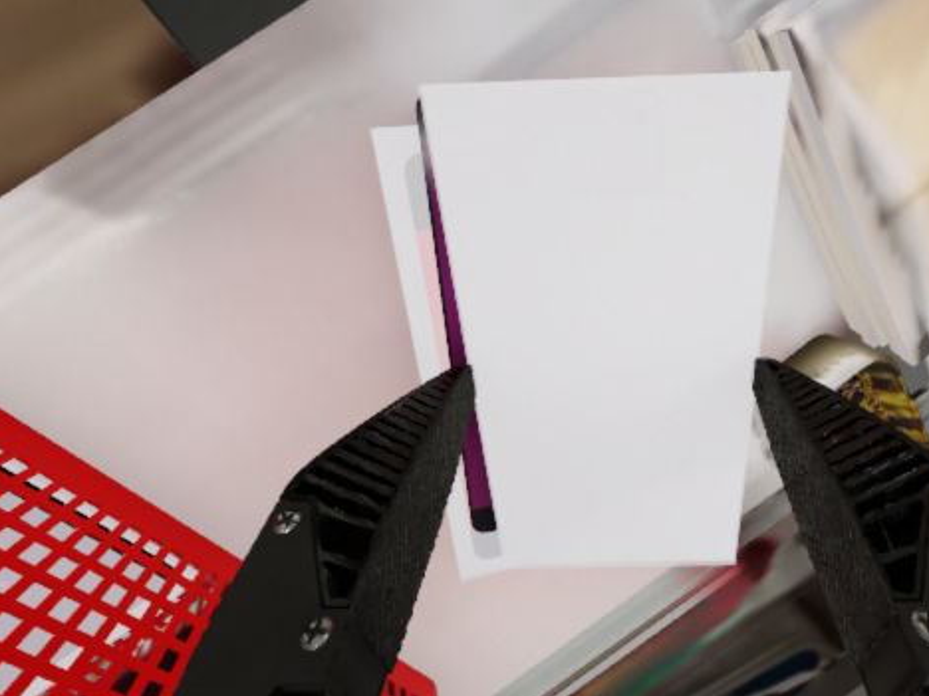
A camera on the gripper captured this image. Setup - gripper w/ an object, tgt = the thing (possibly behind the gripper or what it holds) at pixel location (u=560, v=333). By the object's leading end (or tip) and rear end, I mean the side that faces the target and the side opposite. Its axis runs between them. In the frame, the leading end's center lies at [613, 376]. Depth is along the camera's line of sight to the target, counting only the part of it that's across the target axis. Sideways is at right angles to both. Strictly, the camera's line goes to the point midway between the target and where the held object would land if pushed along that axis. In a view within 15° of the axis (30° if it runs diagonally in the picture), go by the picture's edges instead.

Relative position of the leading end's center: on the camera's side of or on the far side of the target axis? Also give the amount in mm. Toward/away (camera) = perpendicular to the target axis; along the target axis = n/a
9.7 mm to the far side

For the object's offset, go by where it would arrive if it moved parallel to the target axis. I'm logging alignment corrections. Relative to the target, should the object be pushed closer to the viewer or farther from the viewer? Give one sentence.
It should be pushed closer to the viewer.

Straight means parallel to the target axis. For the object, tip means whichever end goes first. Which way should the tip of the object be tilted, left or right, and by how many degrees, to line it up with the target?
Left, 16 degrees

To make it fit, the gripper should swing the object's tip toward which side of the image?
Left

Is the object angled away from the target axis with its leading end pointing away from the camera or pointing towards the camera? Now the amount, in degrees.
0 deg

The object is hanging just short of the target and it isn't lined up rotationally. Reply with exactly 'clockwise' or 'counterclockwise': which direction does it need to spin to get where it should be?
clockwise

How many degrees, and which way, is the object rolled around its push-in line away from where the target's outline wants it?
2° counterclockwise.
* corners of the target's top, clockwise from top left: [411, 88], [667, 85], [658, 494], [471, 536]
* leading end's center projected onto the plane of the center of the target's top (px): [596, 343]
